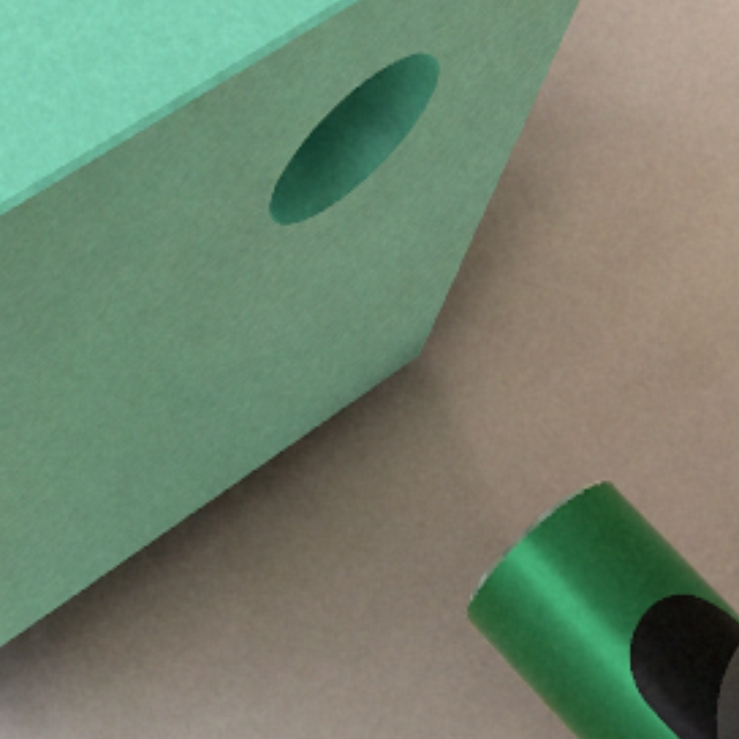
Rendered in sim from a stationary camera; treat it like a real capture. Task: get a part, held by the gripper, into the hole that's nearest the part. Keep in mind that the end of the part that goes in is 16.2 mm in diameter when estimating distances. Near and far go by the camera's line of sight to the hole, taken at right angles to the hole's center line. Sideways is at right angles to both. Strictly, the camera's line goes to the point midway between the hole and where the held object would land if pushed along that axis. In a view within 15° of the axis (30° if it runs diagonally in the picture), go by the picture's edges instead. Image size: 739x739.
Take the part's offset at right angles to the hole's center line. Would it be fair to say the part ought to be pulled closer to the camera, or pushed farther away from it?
pulled
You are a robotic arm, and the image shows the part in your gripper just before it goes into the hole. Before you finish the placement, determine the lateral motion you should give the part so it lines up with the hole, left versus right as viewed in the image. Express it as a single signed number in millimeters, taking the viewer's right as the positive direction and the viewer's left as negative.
+13.1 mm
